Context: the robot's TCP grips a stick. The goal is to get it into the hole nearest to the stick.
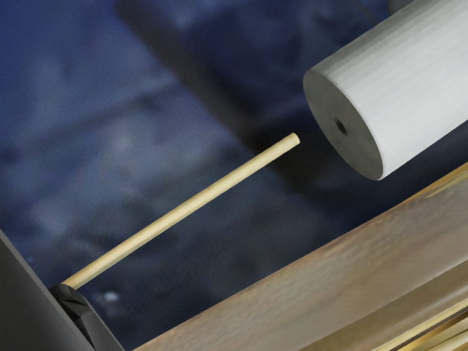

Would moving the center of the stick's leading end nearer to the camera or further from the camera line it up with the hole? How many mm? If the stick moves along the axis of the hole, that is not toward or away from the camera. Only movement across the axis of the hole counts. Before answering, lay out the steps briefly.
Leading end at (296, 137), hole at (341, 127)
Gap along the axis ≈ 12.6 mm
Pushed straight in, it lands at (328, 116)
Its miss has a component of 4.0 px further from the camera
Scale that way ≈ 1.0 px/mm
Offset = 4.0 / 1.0 = 4.0 mm
Answer: 4.0 mm nearer

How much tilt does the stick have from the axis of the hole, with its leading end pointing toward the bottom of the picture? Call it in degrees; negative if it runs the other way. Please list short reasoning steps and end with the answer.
Leading end at (296, 137)
50 mm back along its center line: (160, 228)
If it were straight, that would be at (160, 228)
The difference has a component of 0.4 px toward the top of the picture
At about 3.37 px/mm, that's 0.4 / 3.37 = 0.1 mm
Its rear end leans asin(0.1 / 50) = 0° that way
Answer: 0

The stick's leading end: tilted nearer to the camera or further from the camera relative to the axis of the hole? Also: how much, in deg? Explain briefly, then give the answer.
If it were straight, the stick would be seen about 77° from end-on
It's seen about 72° from end-on
Its rear end leans 77 - 72 = 5° nearer to the camera, so its leading end points further from the camera
Answer: 5° further

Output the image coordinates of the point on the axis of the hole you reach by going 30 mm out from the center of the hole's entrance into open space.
(260, 181)

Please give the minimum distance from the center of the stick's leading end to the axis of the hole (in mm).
6.4
